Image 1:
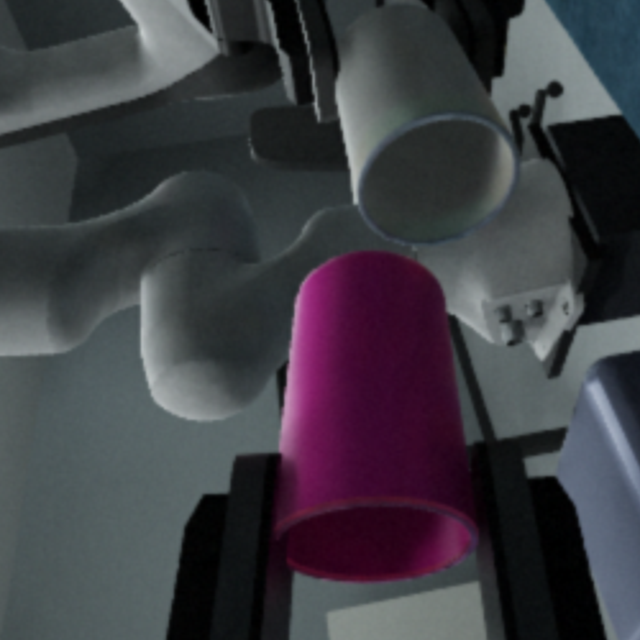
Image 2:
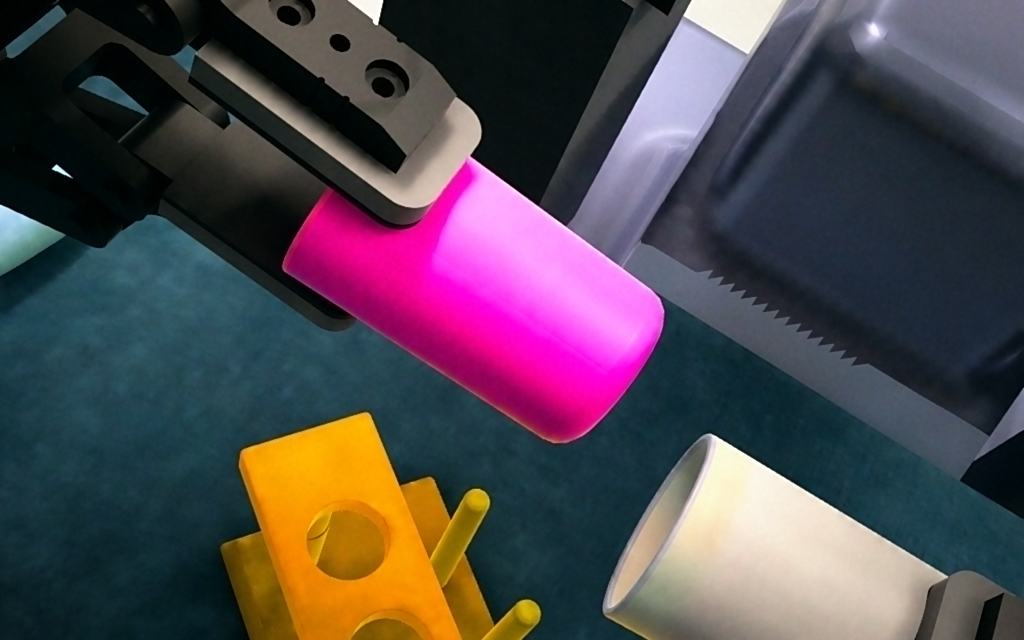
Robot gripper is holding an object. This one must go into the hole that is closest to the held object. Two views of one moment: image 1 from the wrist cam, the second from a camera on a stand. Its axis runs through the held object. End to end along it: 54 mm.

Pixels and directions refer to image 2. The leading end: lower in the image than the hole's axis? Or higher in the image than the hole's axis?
Higher
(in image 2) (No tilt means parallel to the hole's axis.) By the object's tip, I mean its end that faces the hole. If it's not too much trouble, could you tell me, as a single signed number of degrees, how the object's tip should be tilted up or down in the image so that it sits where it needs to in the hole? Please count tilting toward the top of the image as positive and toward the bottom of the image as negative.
+5.0°
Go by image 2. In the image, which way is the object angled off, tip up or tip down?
Tip down
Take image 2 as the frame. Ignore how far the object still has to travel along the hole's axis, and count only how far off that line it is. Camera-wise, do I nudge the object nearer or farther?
farther
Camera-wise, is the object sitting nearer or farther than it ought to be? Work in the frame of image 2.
nearer
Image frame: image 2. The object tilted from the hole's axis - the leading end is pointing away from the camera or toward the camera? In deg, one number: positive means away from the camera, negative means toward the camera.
7.1
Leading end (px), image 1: (370, 292)
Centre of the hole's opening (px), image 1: (439, 185)
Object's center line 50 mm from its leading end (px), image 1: (378, 530)
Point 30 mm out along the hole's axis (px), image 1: (478, 287)
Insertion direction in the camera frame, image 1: [-0.19, -0.74, 0.64]
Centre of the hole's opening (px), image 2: (656, 522)
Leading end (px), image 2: (618, 379)
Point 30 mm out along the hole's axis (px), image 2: (507, 431)
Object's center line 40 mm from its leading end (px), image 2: (420, 232)
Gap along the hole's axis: 19 mm
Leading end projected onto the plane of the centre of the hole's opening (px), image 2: (718, 439)
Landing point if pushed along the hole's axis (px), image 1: (355, 229)
